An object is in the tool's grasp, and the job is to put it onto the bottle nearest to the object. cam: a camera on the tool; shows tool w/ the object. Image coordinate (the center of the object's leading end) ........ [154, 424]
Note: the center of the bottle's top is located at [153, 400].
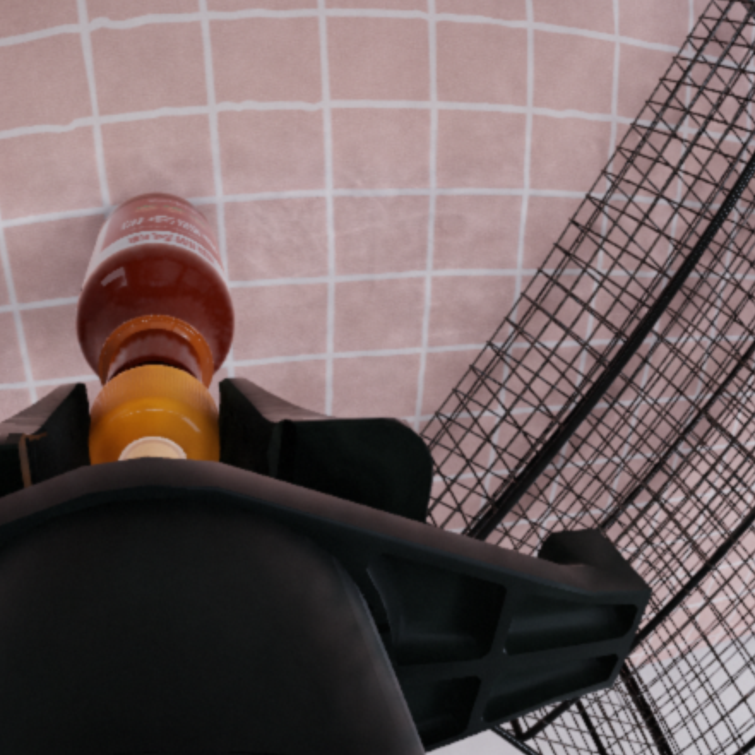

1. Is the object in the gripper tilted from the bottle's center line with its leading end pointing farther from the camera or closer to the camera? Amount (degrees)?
Farther, 4°
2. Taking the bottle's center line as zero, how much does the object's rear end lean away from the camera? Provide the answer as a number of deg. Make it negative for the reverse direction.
-4
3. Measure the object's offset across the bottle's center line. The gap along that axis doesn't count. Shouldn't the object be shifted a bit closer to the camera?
Yes
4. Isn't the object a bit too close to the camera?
No
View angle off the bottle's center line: 28°
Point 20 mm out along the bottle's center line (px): [152, 442]
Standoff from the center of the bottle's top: 4.5 mm
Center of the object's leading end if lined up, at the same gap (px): [153, 408]
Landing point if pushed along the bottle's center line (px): [154, 415]
